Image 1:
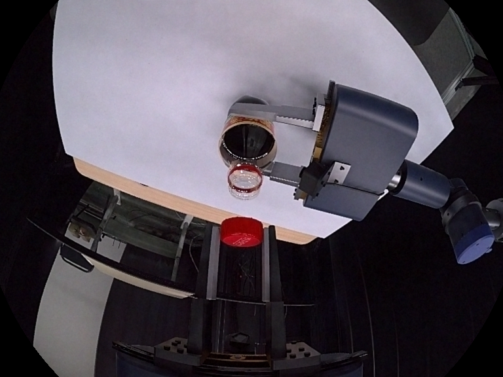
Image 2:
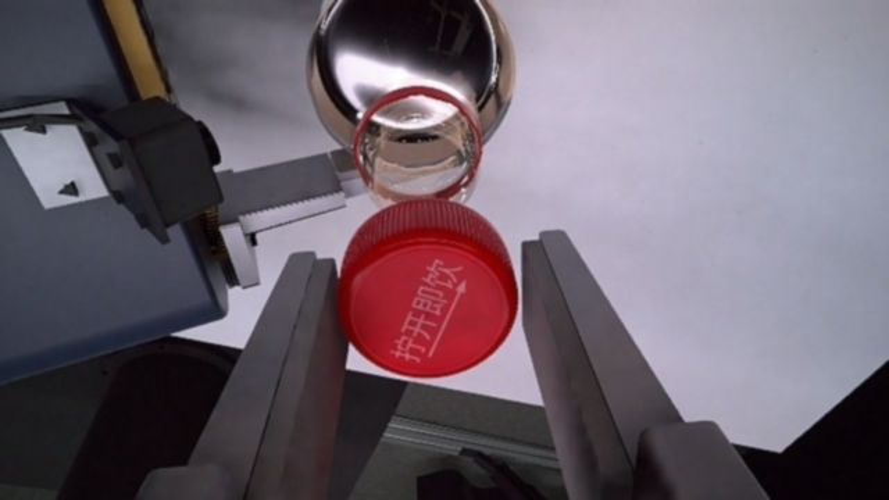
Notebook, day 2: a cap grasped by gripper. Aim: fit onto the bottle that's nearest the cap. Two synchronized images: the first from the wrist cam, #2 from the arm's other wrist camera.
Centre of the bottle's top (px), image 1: (244, 191)
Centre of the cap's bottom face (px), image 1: (242, 224)
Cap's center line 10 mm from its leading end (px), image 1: (241, 238)
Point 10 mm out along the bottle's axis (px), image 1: (243, 200)
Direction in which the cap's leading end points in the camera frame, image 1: [0.02, -0.83, 0.56]
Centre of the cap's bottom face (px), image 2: (426, 273)
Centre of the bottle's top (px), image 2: (420, 178)
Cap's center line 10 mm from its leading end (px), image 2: (428, 304)
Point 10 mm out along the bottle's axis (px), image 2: (422, 203)
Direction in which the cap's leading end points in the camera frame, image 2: [-0.05, -0.48, 0.87]
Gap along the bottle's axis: 32.3 mm
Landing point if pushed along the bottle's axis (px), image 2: (419, 180)
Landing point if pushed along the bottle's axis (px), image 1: (244, 191)
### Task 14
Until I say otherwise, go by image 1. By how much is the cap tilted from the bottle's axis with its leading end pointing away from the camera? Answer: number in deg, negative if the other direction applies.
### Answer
-8
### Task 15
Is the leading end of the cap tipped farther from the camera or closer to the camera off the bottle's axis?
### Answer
Closer
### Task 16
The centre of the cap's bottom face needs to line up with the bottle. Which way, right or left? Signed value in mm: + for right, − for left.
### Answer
-0.2
